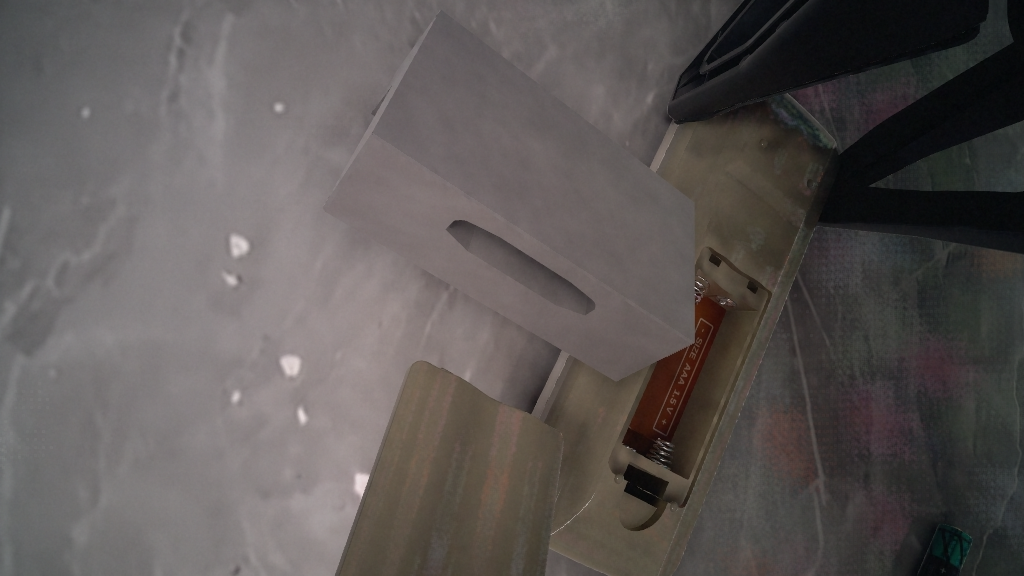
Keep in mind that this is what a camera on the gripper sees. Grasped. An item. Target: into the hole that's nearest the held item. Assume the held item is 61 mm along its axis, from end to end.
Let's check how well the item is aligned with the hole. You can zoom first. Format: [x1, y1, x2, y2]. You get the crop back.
[230, 66, 740, 576]
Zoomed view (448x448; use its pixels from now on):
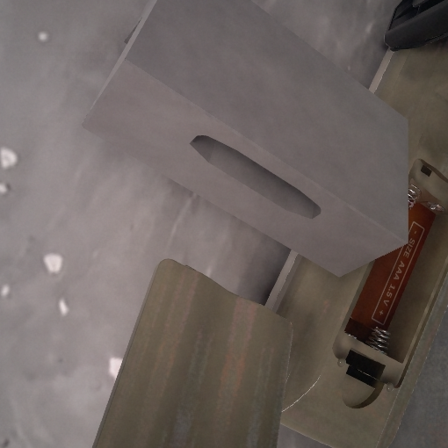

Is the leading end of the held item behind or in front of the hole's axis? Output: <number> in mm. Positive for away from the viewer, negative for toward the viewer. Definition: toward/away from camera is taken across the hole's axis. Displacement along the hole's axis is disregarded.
0.3

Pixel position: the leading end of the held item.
(231, 285)

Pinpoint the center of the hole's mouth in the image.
(258, 179)

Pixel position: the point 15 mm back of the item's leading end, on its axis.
(209, 379)

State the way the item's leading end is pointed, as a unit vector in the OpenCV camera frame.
[0.18, -0.75, 0.64]

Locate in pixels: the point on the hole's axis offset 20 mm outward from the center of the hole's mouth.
(236, 273)

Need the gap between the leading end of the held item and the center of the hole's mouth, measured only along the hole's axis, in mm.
22.2

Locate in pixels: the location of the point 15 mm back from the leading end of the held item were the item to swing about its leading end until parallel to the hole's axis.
(208, 380)

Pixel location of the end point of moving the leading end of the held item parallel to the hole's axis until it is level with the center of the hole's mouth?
(256, 179)
